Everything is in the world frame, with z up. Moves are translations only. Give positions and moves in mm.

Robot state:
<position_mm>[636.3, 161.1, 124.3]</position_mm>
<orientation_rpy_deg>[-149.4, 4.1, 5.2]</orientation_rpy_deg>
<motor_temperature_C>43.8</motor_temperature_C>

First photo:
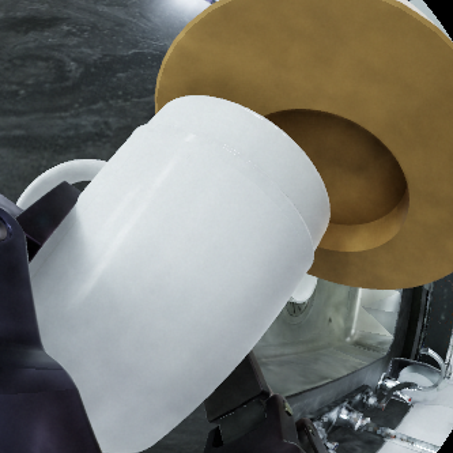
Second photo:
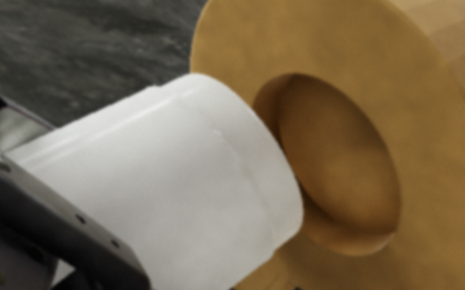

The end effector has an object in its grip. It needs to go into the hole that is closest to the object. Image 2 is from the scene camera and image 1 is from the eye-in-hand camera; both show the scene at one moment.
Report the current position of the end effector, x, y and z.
[636.3, 161.1, 124.3]
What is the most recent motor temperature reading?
43.8 C
